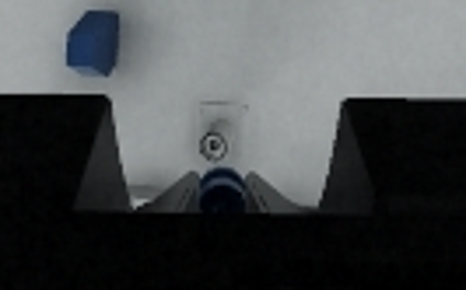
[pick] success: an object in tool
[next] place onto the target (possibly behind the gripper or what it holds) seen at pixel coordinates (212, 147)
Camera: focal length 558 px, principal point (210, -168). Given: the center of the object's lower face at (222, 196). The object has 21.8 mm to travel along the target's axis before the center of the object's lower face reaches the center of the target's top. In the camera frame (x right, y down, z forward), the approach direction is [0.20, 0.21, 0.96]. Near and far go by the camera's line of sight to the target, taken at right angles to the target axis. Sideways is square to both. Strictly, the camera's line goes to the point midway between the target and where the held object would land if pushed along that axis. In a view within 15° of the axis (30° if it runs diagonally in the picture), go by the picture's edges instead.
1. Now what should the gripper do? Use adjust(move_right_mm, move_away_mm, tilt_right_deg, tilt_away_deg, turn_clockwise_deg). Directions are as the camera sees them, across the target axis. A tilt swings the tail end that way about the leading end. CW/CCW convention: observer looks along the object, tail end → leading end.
adjust(-8.4, -1.1, -6, 10, 0)
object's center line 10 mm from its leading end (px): (221, 208)
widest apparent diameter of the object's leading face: 62 px
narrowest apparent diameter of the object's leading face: 53 px
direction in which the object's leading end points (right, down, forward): [0.03, 0.31, 0.95]
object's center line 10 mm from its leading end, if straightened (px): (215, 212)
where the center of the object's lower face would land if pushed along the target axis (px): (234, 167)
